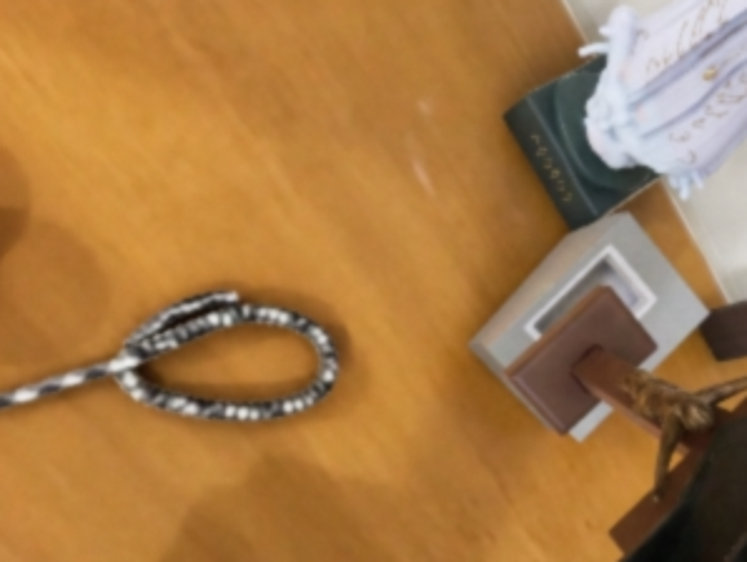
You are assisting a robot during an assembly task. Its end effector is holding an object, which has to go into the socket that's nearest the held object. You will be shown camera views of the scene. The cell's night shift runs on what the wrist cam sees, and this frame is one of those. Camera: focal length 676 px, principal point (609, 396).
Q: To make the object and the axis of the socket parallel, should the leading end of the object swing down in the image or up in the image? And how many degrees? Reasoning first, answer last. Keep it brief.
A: Leading end at (576, 357)
50 mm back along its center line: (615, 376)
If it were straight, that would be at (615, 378)
The difference has a component of 2.2 px up in the image
At about 2.93 px/mm, that's 2.2 / 2.93 = 0.8 mm
Its rear end leans asin(0.8 / 50) = 1° that way, so its leading end points down in the image
Answer: up, 1°
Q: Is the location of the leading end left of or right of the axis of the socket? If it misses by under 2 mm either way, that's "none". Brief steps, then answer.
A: Leading end at (576, 357), socket at (592, 313)
Gap along the axis ≈ 81.5 mm
Pushed straight in, it lands at (536, 335)
Its miss has a component of 56.5 px left
Scale that way ≈ 1.86 px/mm
Offset = 56.5 / 1.86 = 30.4 mm
Answer: left
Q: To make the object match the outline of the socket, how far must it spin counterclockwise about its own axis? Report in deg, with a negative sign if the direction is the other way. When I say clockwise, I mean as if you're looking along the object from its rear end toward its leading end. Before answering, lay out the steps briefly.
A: Across its leading end, its midline runs from (528, 402) to (624, 314)
Matched to the socket, that would run from (529, 404) to (622, 312)
So it's rolled about 2° clockwise
Answer: 2
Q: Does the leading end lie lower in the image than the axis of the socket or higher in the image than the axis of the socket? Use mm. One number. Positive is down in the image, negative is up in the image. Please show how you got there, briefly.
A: Leading end at (576, 357), socket at (592, 313)
Gap along the axis ≈ 81.5 mm
Pushed straight in, it lands at (536, 335)
Its miss has a component of 20.7 px down in the image
Scale that way ≈ 1.91 px/mm
Offset = 20.7 / 1.91 = 10.8 mm
Answer: 10.8
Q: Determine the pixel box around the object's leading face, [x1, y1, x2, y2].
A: [500, 282, 648, 431]
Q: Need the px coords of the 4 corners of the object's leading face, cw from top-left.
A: (500, 372), (599, 282), (648, 344), (554, 431)
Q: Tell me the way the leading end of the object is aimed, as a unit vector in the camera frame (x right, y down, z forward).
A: [-0.31, -0.18, 0.93]
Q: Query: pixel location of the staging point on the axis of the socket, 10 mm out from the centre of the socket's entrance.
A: (597, 314)
